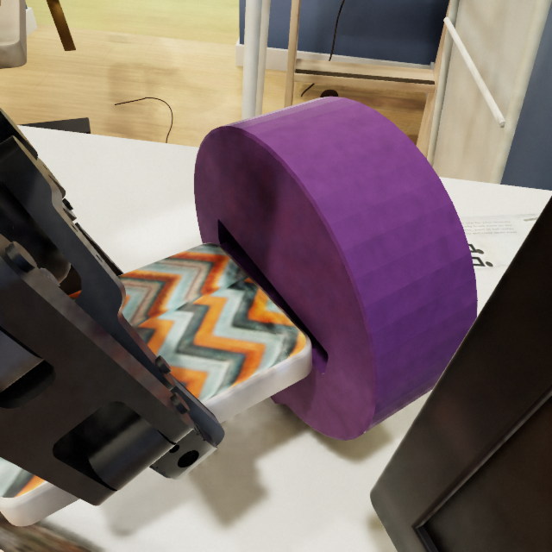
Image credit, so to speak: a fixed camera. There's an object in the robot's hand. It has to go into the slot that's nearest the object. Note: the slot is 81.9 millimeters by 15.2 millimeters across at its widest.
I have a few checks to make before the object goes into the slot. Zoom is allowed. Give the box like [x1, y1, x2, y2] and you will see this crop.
[130, 160, 450, 480]
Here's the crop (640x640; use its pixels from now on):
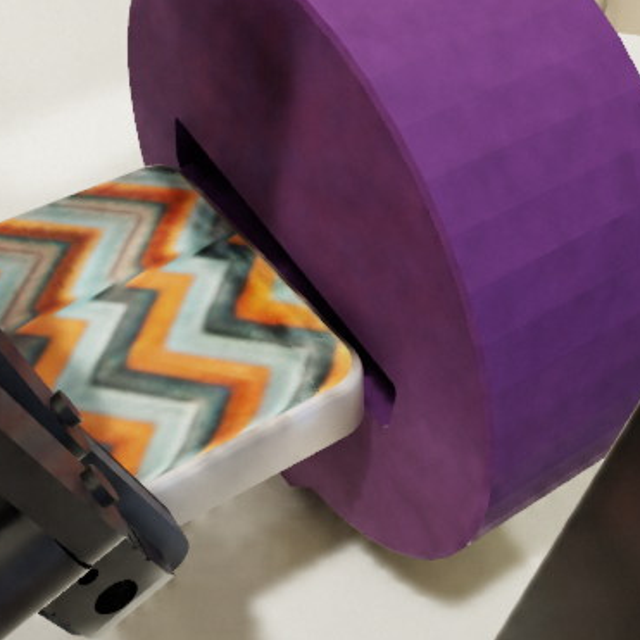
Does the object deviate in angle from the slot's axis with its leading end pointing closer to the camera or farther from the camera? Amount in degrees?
closer, 1°
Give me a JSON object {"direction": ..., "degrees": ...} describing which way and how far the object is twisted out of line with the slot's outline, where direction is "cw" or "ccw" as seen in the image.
{"direction": "ccw", "degrees": 11}
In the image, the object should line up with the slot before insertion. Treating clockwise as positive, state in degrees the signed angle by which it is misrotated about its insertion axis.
-11°
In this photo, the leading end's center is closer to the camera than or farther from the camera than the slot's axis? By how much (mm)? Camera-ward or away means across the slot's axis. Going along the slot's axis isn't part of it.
farther, 1 mm
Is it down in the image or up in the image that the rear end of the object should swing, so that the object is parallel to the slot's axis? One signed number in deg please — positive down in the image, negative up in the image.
0
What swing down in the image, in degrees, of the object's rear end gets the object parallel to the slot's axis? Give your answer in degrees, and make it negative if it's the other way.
0
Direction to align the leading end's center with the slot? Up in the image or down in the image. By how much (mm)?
up, 2 mm
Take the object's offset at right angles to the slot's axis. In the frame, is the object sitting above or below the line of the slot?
Below
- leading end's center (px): [263, 273]
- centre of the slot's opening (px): [272, 260]
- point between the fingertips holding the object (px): [44, 413]
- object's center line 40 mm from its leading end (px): [78, 356]
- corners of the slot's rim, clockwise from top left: [174, 114], [397, 388], [386, 433], [176, 163]
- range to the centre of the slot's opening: 20.1 cm
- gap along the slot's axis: 3 mm
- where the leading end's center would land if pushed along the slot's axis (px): [273, 268]
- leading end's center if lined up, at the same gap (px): [261, 265]
